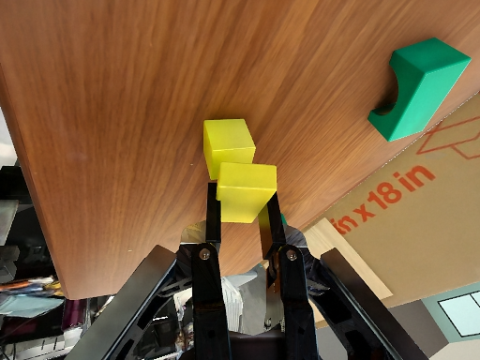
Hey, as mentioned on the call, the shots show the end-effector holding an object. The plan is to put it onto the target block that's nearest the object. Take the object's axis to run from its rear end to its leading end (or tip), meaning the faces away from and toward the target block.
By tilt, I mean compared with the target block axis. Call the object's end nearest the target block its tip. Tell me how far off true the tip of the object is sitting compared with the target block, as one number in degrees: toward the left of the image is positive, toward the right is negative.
-16°
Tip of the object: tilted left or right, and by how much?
Right by 16°
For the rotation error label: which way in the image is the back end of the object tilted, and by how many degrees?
Left, 16°
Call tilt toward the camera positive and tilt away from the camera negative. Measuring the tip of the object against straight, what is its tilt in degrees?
+7°
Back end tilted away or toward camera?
away
